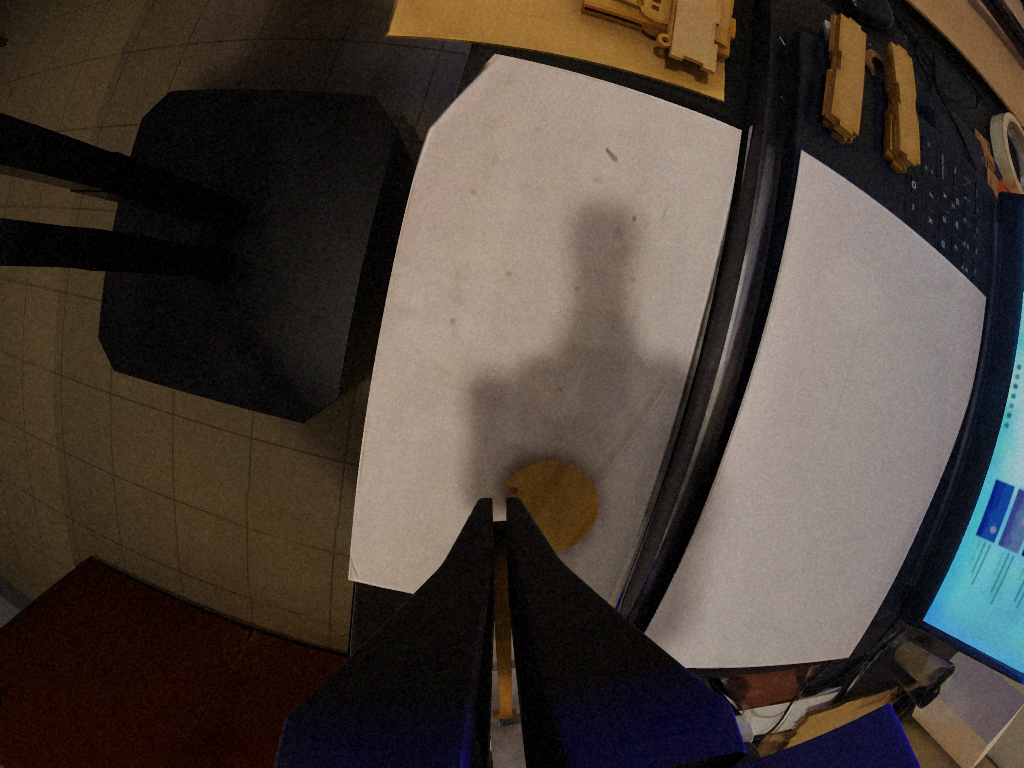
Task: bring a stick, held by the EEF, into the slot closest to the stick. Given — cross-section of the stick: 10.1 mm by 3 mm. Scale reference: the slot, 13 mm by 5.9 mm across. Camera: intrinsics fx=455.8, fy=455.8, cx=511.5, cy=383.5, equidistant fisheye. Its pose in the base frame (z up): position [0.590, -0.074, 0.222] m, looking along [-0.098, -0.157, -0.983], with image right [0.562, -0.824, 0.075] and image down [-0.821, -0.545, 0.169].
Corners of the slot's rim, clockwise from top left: (498, 716), (528, 712), (530, 722), (499, 726)
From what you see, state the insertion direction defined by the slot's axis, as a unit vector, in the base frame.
[-0.77, -0.64, 0.00]
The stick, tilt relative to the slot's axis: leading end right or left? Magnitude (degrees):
Left, 3.3°
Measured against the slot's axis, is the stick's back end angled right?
Yes
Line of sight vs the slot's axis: 37.9°
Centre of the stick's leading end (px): (504, 715)
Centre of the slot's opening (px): (514, 719)
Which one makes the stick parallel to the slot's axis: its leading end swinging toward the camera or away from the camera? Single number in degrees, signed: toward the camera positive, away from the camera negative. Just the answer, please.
14.5
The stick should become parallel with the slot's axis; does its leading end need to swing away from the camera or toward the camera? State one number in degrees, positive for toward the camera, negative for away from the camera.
14.5
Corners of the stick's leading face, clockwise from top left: (492, 713), (516, 711), (517, 717), (493, 719)
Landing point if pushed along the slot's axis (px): (505, 720)
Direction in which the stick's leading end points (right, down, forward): [0.01, 0.91, 0.41]
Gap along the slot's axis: 3.1 mm
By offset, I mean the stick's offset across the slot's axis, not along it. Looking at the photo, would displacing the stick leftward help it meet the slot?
No
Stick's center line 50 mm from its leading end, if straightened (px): (489, 633)
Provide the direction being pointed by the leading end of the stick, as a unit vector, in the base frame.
[-0.79, -0.57, -0.25]
